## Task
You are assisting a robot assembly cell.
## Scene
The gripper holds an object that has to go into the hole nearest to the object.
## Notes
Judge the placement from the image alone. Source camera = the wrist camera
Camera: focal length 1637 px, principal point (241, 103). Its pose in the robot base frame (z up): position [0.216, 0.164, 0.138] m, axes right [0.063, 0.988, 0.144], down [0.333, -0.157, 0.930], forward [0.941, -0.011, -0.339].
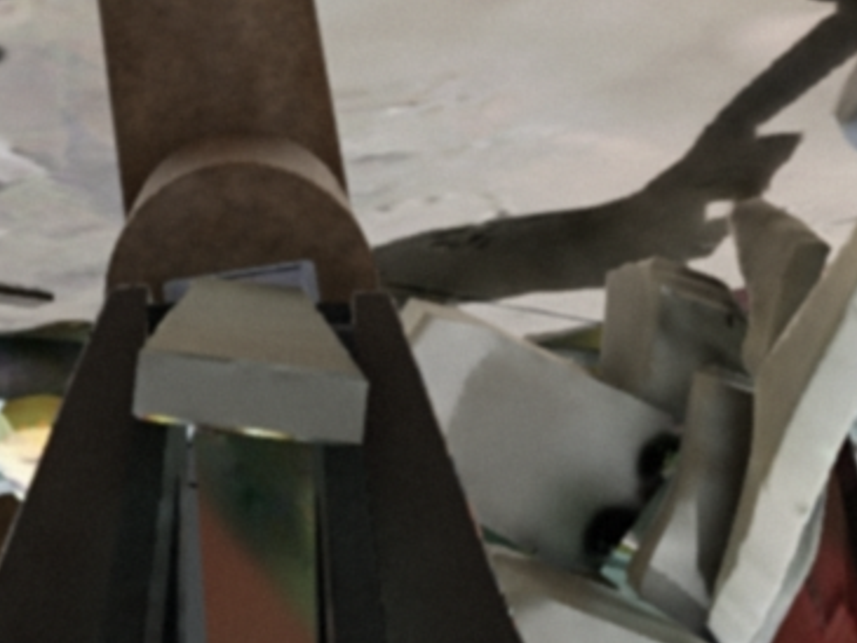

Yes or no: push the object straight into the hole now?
No. Tilt the object's rear end 6° down in the image, pivoting on its leading end. Roll it 15° counterclockwise, as seen from its rear end. Then push it straight in.

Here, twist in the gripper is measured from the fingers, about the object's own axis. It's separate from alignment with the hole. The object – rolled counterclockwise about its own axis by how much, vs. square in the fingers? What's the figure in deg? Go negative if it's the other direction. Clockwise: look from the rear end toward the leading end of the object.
-6

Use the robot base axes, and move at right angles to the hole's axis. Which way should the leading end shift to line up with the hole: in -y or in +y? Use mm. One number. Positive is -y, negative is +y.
0.5

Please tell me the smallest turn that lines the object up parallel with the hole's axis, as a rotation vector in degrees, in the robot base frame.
[0, 6, 1]

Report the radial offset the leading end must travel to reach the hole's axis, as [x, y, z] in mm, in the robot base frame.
[0.1, -0.5, 0.2]

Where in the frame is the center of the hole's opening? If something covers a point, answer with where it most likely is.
(242, 300)

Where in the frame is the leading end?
(247, 304)

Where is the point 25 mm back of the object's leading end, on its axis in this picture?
(247, 338)

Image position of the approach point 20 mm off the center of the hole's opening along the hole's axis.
(242, 353)

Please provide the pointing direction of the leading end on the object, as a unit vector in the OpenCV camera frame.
[0.00, 0.03, 1.00]

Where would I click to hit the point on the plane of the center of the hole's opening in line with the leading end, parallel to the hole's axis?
(247, 297)

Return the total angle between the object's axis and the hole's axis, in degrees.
6
